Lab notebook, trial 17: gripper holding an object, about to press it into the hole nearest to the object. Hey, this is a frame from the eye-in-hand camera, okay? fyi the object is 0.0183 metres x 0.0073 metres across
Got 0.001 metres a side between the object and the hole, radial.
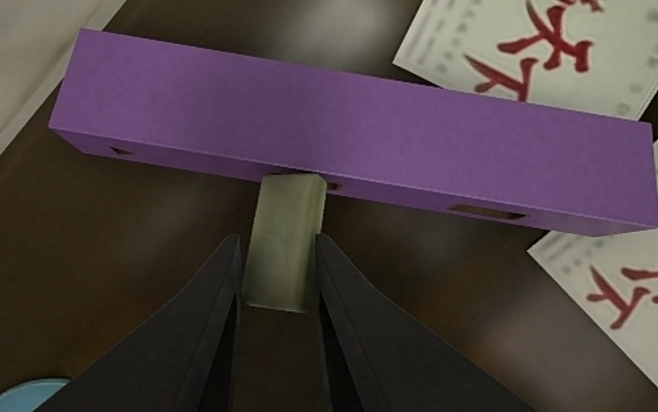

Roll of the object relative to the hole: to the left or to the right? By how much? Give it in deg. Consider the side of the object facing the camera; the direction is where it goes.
Left, 31 degrees
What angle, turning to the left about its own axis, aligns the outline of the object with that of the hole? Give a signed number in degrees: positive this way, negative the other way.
-31
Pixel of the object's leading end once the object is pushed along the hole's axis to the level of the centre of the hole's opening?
(295, 173)
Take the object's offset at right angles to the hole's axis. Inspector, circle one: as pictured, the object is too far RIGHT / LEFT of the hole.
Left
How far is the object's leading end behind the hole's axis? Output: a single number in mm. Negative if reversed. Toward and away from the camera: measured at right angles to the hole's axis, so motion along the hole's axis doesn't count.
-9
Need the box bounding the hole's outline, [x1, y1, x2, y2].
[271, 172, 339, 190]
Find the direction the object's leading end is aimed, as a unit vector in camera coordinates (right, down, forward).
[0.16, -0.91, 0.37]
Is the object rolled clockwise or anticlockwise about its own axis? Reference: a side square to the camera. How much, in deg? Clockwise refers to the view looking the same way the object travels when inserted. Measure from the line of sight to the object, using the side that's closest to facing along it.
Anticlockwise, 29 degrees
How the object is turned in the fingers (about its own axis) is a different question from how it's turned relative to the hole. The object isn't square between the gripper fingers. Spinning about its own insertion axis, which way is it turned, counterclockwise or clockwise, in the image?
counterclockwise
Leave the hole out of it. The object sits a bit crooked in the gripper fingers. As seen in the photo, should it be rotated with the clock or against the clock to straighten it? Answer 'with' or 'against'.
with
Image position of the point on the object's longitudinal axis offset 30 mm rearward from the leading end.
(277, 284)
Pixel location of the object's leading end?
(294, 177)
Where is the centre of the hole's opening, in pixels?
(304, 182)
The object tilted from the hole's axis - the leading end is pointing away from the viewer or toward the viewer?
Away
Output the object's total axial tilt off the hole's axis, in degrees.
6 degrees
